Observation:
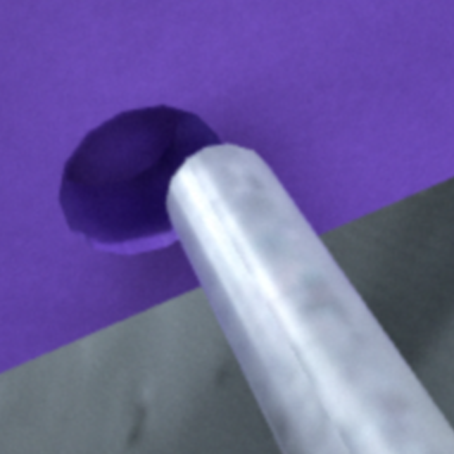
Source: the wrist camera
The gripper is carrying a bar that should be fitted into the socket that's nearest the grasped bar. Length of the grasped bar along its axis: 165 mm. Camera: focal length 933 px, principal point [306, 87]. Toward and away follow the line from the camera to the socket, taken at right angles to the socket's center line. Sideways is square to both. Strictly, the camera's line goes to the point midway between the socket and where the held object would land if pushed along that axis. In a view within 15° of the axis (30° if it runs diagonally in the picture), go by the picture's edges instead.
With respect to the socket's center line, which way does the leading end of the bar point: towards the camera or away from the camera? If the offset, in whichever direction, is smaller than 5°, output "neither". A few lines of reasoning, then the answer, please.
If it were straight, the bar would be seen about 36° from end-on
It's seen about 37° from end-on
Its tail end leans 37 - 36 = 1° away from the camera, so its leading end points towards the camera
Final answer: neither
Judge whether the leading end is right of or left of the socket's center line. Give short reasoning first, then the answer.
Leading end at [215, 184], socket at [145, 182]
Gap along the axis ≈ 6.0 mm
Pushed straight in, it lands at [191, 152]
Its miss has a component of 54.9 px right
Scale that way ≈ 11.47 px/mm
Offset = 54.9 / 11.47 = 4.8 mm
Final answer: right
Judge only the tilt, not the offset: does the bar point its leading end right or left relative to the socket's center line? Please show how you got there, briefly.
Leading end at [215, 184]
20 mm back along its center line: [303, 342]
If it were straight, that would be at [319, 330]
The difference has a component of 19.5 px left
At about 15.26 px/mm, that's 19.5 / 15.26 = 1.3 mm
Its tail end leans asin(1.3 / 20) = 4° that way, so its leading end points right
Final answer: right
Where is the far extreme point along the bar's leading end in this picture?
[237, 221]
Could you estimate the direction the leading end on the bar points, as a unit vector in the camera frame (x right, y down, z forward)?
[-0.37, -0.44, 0.82]
